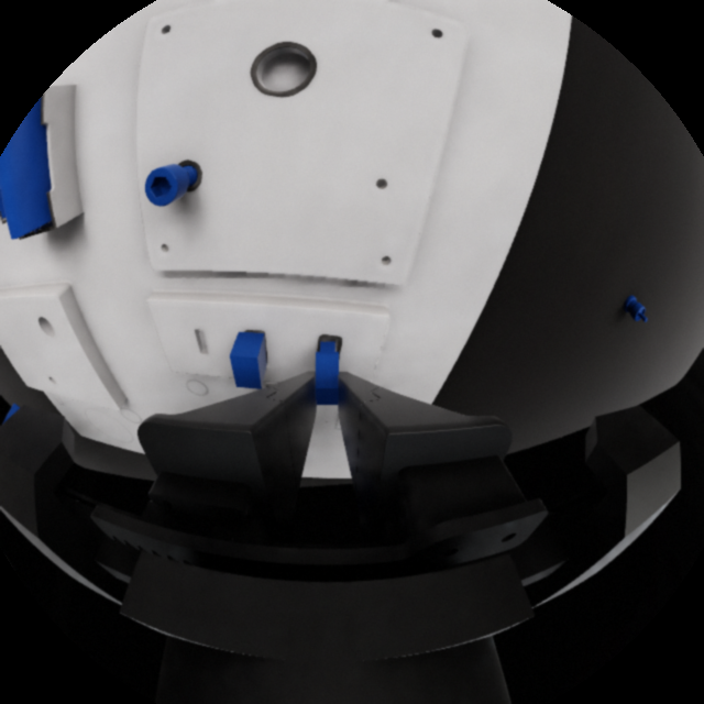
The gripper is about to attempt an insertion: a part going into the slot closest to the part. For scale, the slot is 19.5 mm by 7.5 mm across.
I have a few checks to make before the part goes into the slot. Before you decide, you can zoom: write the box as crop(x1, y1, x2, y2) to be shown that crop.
crop(270, 310, 390, 430)
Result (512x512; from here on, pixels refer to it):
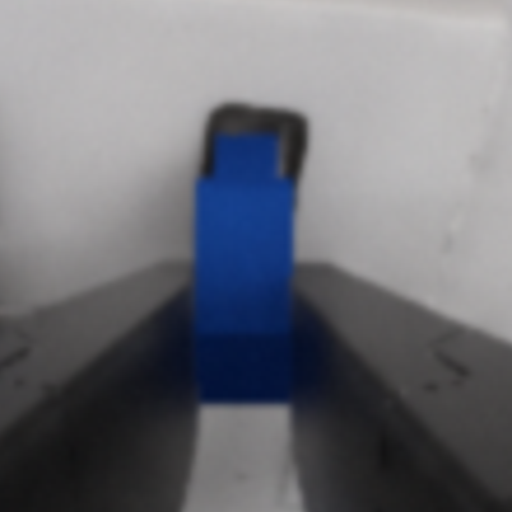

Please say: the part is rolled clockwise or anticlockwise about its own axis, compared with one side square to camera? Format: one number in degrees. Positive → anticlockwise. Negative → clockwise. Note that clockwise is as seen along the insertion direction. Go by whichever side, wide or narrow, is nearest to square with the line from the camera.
2

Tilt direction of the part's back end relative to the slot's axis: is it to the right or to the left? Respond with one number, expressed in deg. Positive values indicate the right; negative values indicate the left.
0

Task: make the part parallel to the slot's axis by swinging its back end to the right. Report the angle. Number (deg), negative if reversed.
0

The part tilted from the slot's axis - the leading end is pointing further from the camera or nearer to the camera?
Further

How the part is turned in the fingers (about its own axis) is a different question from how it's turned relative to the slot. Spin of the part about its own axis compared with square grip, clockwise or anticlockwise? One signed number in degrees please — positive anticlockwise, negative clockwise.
0

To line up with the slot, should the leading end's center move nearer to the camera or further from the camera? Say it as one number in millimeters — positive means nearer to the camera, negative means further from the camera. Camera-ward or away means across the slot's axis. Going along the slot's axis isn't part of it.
0.2

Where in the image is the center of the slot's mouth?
[250, 185]

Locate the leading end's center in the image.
[247, 202]

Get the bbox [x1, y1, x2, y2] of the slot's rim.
[211, 117, 293, 246]

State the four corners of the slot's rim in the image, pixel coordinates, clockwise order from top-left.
[224, 117], [293, 123], [273, 246], [211, 241]

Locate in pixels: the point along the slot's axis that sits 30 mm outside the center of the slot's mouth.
[249, 399]

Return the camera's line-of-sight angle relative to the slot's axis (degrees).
43

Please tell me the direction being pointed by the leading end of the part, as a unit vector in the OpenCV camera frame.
[-0.05, -0.59, 0.81]

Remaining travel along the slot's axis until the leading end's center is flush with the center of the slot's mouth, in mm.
2.6 mm

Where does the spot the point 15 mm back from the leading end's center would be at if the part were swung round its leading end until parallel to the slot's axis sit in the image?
[246, 303]

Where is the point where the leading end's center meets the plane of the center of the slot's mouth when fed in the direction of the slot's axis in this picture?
[247, 186]

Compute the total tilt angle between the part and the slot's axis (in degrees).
7
